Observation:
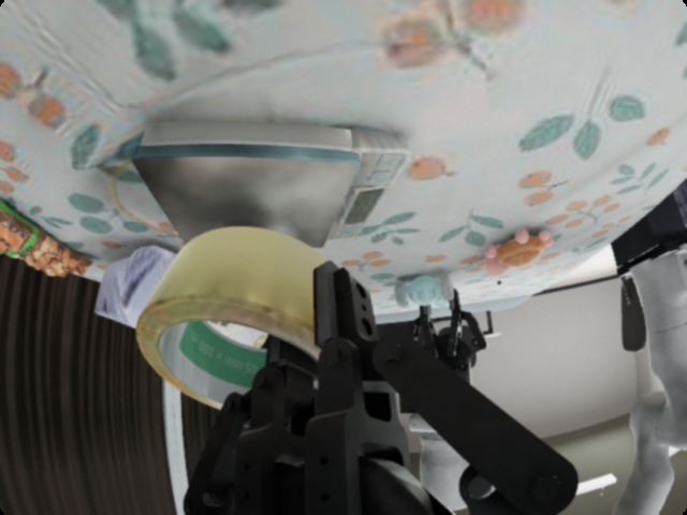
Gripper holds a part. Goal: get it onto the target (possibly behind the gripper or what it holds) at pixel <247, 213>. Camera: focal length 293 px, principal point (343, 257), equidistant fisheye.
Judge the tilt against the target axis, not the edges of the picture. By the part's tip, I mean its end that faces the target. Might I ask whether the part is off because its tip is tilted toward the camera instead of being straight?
No
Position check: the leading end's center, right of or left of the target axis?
right
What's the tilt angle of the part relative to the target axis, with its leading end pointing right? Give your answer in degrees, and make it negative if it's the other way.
11.7
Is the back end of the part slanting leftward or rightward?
It slants leftward.
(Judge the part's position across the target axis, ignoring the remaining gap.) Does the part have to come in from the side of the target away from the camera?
Yes
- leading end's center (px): (258, 307)
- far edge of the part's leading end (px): (246, 355)
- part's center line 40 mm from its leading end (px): (241, 372)
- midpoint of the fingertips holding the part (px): (318, 298)
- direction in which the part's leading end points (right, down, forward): [-0.01, -0.60, 0.80]
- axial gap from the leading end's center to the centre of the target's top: 46.7 mm
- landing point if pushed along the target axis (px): (261, 226)
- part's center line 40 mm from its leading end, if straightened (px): (258, 383)
